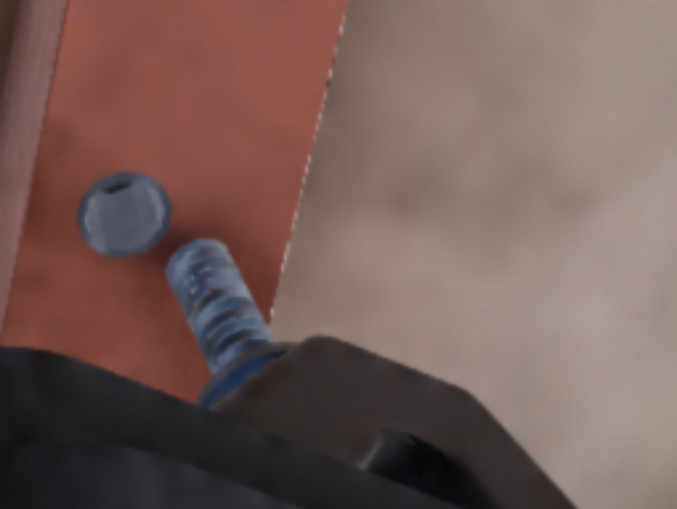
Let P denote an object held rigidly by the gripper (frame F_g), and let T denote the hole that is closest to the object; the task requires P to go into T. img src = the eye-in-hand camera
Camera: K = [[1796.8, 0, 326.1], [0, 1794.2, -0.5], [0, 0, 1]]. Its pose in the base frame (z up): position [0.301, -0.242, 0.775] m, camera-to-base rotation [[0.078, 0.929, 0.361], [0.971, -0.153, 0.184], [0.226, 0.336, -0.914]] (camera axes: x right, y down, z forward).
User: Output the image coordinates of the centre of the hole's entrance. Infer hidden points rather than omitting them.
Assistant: (124, 214)

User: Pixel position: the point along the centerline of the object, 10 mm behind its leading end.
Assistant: (235, 341)

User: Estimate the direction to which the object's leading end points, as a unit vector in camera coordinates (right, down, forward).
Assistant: [-0.36, -0.50, 0.79]

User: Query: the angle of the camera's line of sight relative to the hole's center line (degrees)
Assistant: 27

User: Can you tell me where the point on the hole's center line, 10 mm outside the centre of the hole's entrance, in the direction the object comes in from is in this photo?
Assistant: (140, 270)

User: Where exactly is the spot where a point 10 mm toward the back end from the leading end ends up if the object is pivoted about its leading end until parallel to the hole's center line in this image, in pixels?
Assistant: (218, 324)

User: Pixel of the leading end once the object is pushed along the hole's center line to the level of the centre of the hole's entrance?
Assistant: (194, 254)

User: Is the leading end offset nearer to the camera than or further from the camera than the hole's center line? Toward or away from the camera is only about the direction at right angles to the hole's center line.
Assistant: Further

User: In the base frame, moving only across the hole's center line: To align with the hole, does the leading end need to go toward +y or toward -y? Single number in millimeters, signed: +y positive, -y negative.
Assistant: -5.5

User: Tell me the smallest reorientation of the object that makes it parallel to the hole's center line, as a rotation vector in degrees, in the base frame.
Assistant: [7, -12, 0]

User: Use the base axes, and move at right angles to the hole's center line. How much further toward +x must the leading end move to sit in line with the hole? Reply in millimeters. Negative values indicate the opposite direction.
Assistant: -4.9

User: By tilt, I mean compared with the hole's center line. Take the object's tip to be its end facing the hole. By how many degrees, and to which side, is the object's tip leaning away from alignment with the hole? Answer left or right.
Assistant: 5 degrees, left

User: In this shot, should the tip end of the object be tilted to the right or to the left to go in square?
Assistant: It should be tilted to the right.

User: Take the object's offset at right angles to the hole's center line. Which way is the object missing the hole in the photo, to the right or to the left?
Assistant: It's missing it to the right.

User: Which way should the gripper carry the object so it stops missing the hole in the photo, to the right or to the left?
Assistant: It should carry it to the left.

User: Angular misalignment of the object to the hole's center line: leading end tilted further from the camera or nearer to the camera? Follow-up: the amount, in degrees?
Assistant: 13 degrees nearer

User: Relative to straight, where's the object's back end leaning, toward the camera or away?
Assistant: It's leaning away from the camera.

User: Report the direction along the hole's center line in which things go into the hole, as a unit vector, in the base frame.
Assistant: [0.00, 0.00, -1.00]
